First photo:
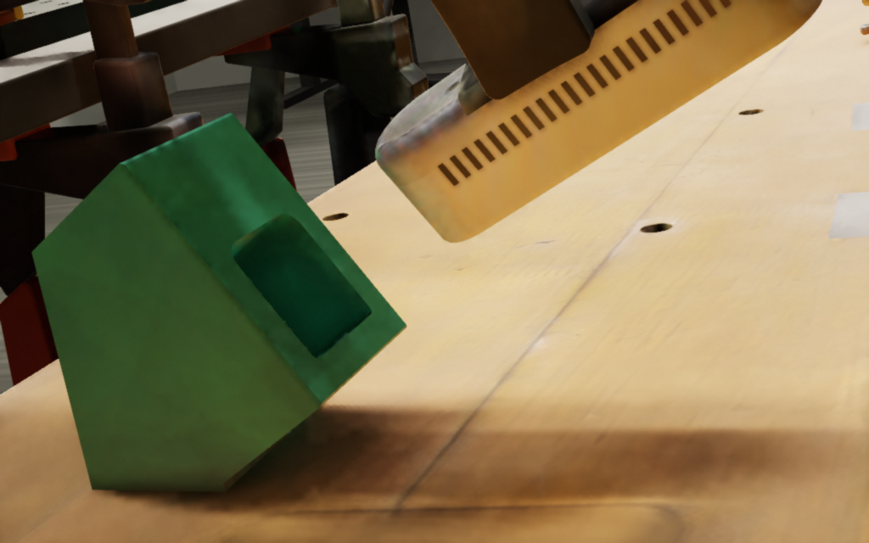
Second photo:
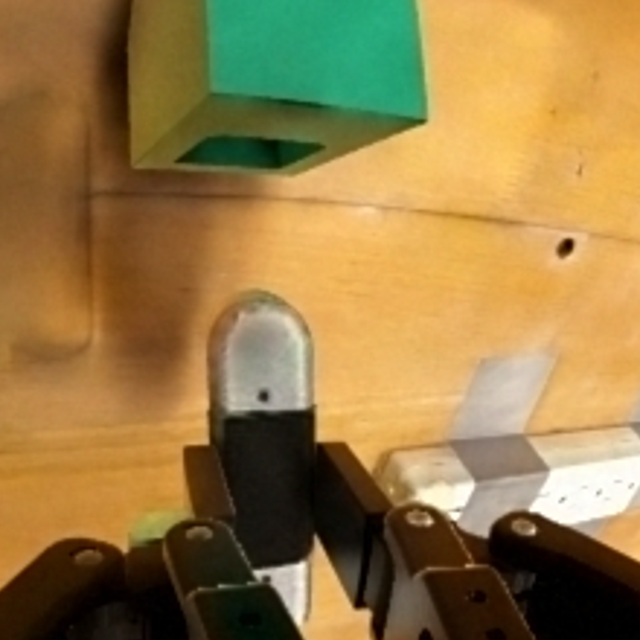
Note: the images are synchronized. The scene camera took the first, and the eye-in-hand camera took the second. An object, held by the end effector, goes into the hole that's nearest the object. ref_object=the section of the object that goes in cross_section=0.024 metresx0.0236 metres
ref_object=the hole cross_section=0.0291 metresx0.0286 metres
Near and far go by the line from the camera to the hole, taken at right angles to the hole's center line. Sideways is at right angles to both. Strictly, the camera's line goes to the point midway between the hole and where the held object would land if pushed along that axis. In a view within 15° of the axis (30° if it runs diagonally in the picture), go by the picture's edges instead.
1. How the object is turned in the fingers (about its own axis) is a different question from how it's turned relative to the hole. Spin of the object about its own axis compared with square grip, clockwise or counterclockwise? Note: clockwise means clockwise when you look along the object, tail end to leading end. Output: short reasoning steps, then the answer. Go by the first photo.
Across its leading end, its midline runs from [370, 148] to [444, 232]
Square in the fingers, that would run from [371, 146] to [443, 235]
So it's rolled about 6° counterclockwise
So: counterclockwise
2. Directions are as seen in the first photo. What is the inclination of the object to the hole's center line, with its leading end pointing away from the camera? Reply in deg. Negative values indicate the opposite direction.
-4
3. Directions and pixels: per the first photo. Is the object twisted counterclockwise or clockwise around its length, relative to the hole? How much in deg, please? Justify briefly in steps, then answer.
Across its leading end, its midline runs from [370, 148] to [444, 232]
Matched to the hole, that would run from [375, 142] to [440, 239]
So it's rolled about 18° counterclockwise
So: 18 degrees counterclockwise
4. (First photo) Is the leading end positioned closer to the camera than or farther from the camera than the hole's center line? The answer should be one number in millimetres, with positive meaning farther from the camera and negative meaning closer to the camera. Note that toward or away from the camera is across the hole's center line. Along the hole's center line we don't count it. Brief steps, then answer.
The first photo: leading end at [408, 191], hole at [302, 281]
The second photo: leading end at [255, 292], hole at [248, 153]
Let g be the gap along the axis, d the offset away from the first photo's camera, and s the offset downward in the first photo
s ≈ 0.0 mm
In the first photo it looks 27.5 mm out along the axis: 0.84 g + 0.54 d = 27.5
In the second photo it looks 0.6 mm across the axis (right is positive): 0.94 d - 0.34 s = 0.6
Solving: g = 32.3 mm, d = 0.6 mm
So: 0.6
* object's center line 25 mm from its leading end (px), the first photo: [508, 124]
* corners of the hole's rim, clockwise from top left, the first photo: [224, 248], [288, 208], [373, 312], [316, 361]
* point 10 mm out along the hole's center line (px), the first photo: [333, 255]
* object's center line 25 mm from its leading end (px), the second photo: [259, 399]
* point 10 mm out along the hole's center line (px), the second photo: [250, 195]
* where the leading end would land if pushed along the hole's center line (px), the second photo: [251, 153]
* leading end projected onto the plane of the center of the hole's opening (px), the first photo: [303, 280]
